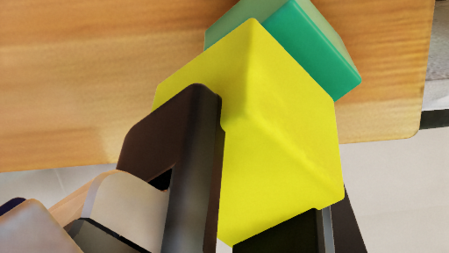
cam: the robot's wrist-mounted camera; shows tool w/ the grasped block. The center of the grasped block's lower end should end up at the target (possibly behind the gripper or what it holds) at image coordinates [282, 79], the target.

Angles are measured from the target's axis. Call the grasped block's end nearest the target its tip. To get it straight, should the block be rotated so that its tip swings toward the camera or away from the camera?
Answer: Away from the camera
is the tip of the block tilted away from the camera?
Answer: no
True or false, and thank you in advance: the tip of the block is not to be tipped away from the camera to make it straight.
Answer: False
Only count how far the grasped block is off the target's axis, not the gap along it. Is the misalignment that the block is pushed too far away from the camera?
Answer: No
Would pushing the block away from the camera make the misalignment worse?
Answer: No
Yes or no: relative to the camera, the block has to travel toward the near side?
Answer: No
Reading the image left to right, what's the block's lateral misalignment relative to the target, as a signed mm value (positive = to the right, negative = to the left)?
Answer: -9.3 mm
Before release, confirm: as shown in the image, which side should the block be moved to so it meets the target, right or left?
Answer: Right
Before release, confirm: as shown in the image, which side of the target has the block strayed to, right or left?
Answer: Left
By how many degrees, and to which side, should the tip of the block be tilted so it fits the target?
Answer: 6.6° to the left
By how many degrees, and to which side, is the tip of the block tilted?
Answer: 6.6° to the right
